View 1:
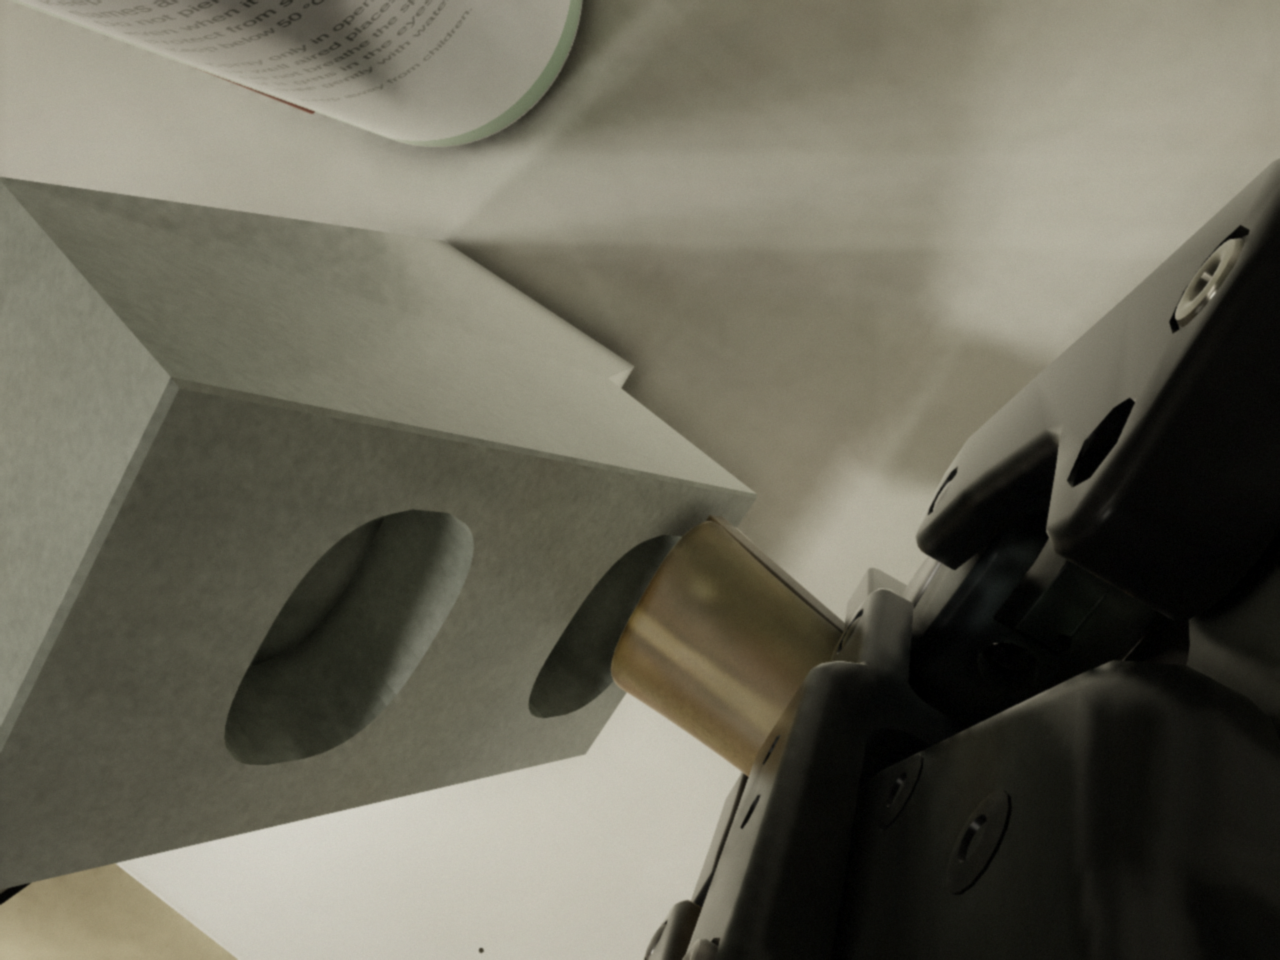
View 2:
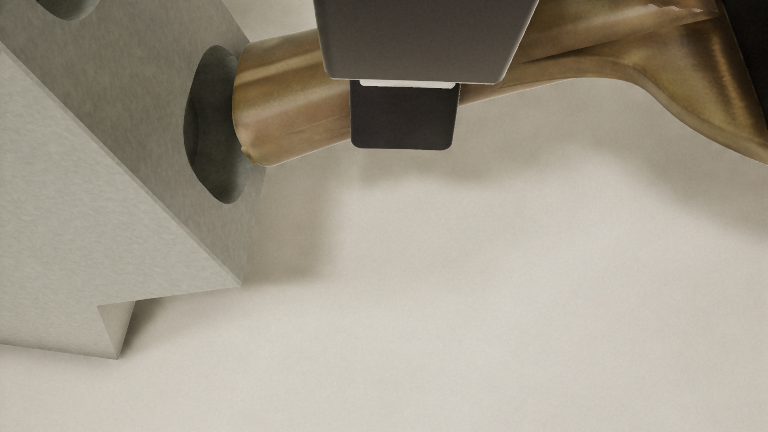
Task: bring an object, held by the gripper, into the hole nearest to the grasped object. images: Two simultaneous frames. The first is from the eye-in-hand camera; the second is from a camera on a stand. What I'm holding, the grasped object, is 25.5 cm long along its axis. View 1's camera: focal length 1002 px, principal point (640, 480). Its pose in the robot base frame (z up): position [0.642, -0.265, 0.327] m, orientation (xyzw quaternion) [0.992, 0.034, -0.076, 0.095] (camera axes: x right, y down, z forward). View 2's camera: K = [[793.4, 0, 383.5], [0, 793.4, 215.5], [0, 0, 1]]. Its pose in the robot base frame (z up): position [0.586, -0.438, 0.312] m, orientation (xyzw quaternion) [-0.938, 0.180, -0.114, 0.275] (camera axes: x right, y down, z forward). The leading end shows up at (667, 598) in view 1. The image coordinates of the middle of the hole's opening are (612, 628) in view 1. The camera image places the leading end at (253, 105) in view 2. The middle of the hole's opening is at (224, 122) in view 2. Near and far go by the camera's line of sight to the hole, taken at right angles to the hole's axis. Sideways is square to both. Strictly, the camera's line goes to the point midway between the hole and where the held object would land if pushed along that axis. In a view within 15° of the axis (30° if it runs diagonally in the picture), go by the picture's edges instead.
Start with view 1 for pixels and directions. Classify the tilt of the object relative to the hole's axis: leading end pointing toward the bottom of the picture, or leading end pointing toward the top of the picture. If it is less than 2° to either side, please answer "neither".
Down
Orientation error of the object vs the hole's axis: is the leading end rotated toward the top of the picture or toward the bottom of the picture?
Down
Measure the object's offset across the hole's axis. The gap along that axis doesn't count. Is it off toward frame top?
Yes
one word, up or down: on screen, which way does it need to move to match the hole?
down
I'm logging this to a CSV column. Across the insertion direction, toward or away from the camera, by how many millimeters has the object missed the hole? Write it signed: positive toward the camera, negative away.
-1
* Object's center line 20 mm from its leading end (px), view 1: (759, 670)
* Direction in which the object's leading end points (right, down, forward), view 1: [-0.70, -0.50, 0.50]
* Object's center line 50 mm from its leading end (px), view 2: (455, 49)
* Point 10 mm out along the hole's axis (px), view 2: (262, 114)
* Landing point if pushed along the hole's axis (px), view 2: (241, 107)
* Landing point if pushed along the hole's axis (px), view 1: (654, 586)
